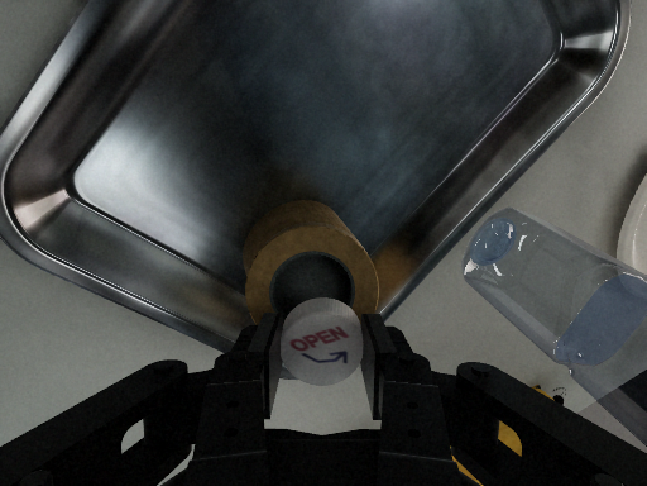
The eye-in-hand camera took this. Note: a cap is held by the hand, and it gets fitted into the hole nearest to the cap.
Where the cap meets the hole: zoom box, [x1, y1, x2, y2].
[170, 190, 420, 440]
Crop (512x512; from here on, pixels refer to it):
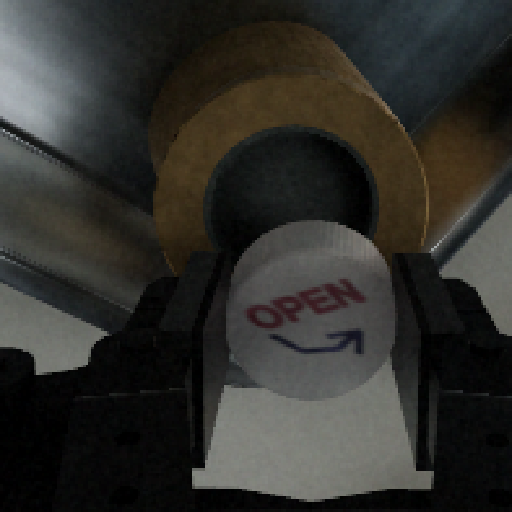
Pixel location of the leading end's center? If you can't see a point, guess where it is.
(311, 294)
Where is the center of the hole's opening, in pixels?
(291, 209)
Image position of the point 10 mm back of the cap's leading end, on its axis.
(310, 320)
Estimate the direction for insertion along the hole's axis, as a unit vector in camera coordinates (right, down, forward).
[-0.01, -0.17, 0.99]
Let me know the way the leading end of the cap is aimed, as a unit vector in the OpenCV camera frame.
[0.01, -0.25, 0.97]
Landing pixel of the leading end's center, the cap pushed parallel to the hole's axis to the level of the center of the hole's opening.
(310, 270)
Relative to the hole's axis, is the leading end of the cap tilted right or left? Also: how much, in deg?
right, 0.9°
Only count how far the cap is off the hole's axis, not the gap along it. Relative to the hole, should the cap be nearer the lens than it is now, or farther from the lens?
Nearer
